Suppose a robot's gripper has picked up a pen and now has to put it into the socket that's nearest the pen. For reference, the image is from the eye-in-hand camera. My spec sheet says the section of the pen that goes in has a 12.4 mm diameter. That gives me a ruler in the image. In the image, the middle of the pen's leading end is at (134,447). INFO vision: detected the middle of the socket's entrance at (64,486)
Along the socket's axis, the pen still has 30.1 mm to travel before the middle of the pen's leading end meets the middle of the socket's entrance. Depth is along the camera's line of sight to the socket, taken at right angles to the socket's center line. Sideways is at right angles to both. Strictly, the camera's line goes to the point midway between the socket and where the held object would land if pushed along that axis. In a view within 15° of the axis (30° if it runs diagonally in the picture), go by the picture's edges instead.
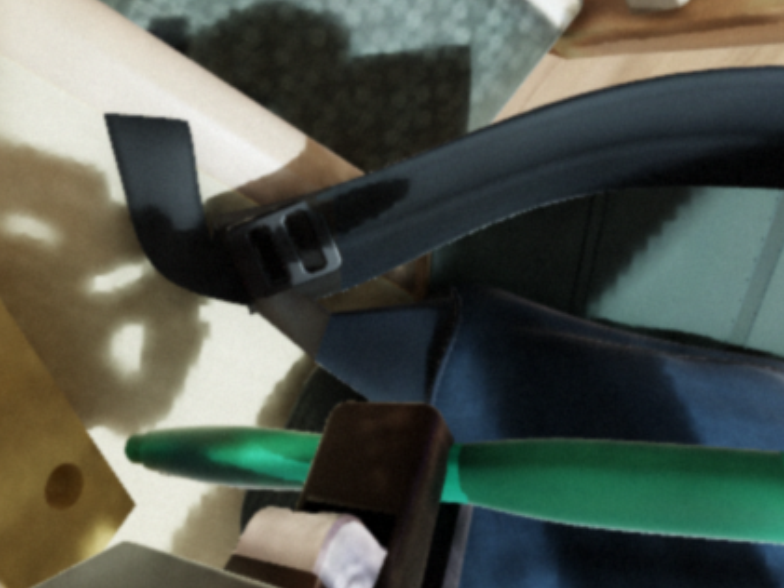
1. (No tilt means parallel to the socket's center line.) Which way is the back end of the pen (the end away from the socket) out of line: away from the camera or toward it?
Toward it
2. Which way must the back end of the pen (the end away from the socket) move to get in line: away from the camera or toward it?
Away from the camera
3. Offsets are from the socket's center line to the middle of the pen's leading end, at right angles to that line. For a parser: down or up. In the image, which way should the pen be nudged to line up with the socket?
down
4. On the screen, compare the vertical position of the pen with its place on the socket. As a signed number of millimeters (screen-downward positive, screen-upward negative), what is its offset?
-12.2 mm
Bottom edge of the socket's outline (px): (59,510)
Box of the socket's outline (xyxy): [44, 462, 83, 510]
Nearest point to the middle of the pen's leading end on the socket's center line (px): (134,497)
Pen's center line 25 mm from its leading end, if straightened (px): (205,454)
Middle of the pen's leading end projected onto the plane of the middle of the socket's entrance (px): (64,441)
